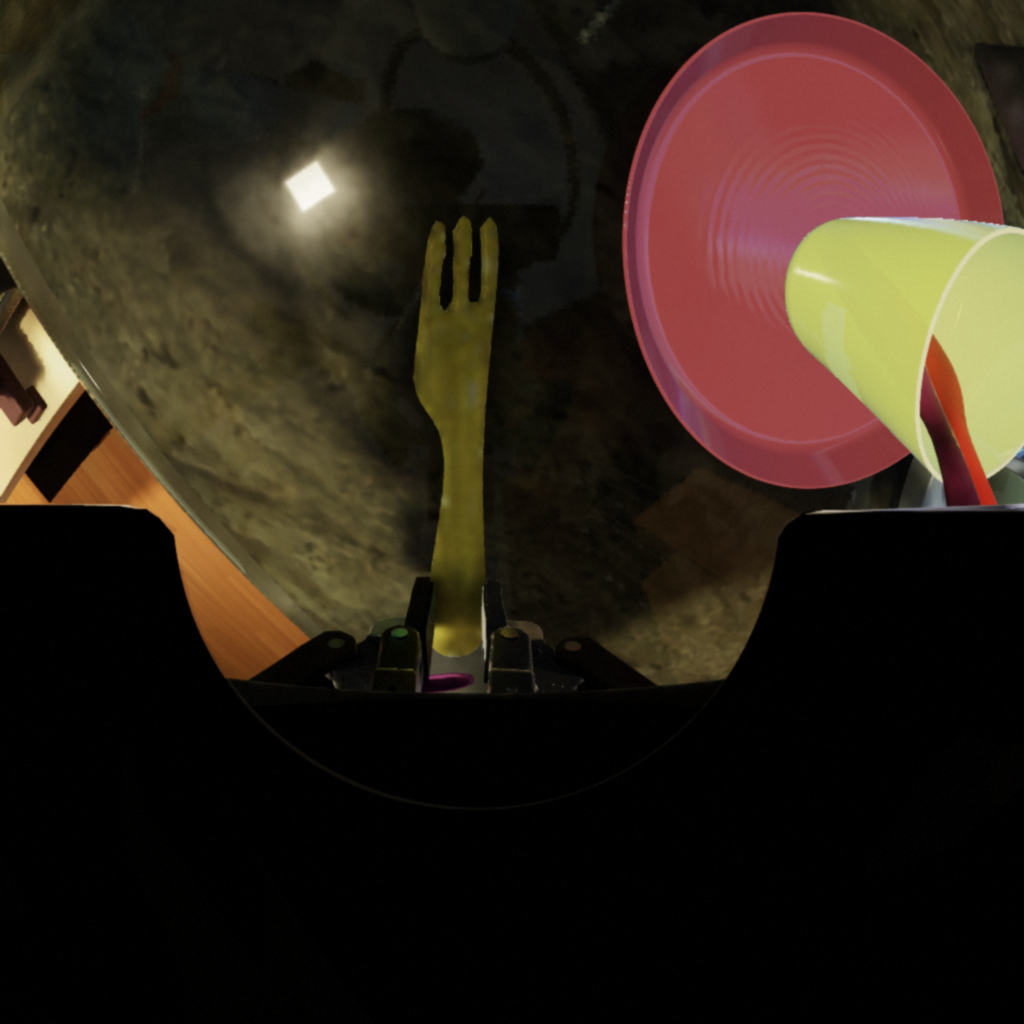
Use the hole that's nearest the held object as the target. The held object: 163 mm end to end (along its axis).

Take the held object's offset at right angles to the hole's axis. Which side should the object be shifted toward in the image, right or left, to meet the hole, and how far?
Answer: Left, 10.2 mm

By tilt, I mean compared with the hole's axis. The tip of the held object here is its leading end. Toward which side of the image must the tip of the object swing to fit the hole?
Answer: Right

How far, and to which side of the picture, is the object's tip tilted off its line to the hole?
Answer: 7° to the left

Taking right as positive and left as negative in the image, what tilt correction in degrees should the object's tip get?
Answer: 7°

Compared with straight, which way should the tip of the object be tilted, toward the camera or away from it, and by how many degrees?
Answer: Away from the camera, 4°
